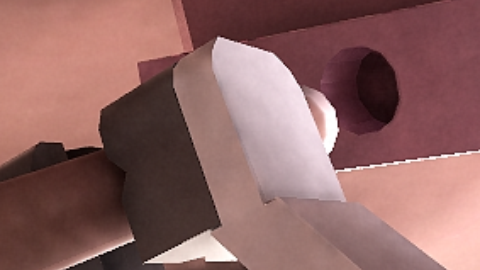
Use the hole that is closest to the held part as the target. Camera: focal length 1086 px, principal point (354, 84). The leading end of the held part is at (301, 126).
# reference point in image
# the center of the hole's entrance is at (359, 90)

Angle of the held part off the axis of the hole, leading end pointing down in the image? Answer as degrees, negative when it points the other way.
0
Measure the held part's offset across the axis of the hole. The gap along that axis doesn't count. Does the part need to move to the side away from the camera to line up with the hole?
No
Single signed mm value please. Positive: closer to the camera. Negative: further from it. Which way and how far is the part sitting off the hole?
-3.5
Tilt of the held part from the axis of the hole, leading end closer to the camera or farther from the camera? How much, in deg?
Farther, 3 degrees
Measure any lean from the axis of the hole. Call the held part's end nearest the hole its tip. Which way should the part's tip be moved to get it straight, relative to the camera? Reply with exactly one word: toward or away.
toward
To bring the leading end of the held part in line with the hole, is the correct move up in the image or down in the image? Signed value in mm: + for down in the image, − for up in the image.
-3.7
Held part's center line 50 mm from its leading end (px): (118, 163)
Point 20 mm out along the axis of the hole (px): (306, 99)
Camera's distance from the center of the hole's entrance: 17.5 cm
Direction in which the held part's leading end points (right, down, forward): [0.34, -0.04, 0.94]
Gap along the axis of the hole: 16.2 mm
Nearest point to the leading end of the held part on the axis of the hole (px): (317, 97)
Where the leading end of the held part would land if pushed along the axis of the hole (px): (345, 116)
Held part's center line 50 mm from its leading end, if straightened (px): (96, 171)
